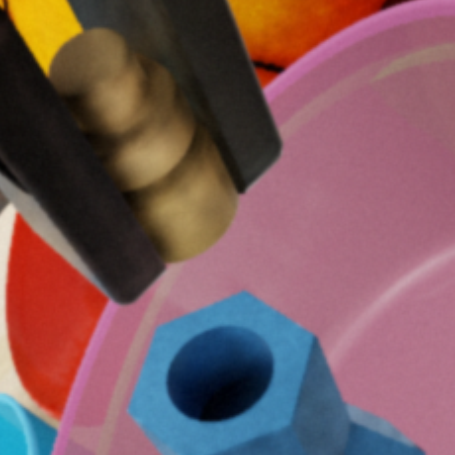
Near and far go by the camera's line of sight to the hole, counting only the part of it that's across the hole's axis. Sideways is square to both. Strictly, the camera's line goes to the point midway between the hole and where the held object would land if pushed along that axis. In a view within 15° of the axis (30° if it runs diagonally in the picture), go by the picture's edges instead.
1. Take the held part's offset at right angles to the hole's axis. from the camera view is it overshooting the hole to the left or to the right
to the right

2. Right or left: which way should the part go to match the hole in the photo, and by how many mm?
Left, 5.6 mm

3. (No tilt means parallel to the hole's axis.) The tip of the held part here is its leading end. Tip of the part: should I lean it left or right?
Left.

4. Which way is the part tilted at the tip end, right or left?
Right

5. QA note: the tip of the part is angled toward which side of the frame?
Right

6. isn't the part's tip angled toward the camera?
no

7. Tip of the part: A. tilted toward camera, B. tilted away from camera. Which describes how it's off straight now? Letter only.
B

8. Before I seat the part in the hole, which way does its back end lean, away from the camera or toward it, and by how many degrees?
Toward the camera, by 5 degrees.
